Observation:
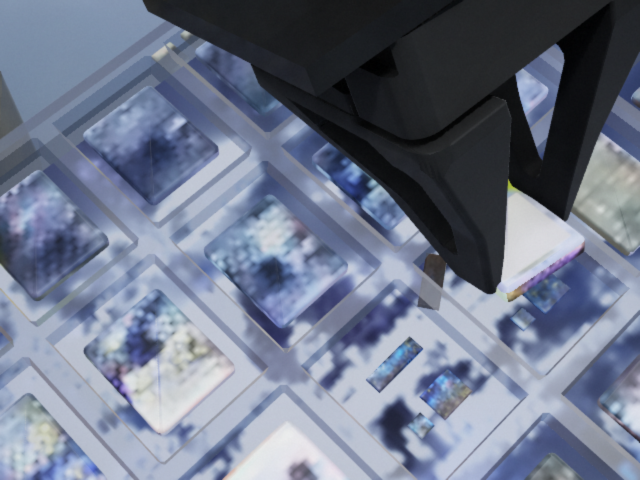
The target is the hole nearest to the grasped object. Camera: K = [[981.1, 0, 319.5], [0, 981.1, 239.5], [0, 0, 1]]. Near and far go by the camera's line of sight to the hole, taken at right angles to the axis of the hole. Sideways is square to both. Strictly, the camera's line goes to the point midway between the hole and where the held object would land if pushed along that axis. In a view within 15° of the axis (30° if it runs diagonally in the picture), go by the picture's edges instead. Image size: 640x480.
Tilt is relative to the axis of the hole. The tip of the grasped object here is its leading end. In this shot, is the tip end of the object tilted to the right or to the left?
It's tilted to the right.

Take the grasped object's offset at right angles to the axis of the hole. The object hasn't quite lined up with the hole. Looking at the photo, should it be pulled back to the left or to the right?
It should be pulled back to the right.

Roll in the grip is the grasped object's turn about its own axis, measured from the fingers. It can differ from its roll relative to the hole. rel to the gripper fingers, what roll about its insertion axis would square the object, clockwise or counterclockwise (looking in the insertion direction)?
counterclockwise

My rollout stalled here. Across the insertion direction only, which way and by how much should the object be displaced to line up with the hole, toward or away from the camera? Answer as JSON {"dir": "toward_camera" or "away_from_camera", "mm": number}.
{"dir": "toward_camera", "mm": 3}

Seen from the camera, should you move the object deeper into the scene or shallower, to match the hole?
Shallower

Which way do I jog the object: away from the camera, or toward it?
toward

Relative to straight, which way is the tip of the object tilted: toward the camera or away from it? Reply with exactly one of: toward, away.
toward

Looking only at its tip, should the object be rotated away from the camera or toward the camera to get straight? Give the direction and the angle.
Away from the camera, 7°

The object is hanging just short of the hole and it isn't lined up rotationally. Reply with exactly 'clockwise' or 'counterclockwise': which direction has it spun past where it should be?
clockwise

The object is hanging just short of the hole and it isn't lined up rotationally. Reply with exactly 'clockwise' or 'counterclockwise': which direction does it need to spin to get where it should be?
counterclockwise
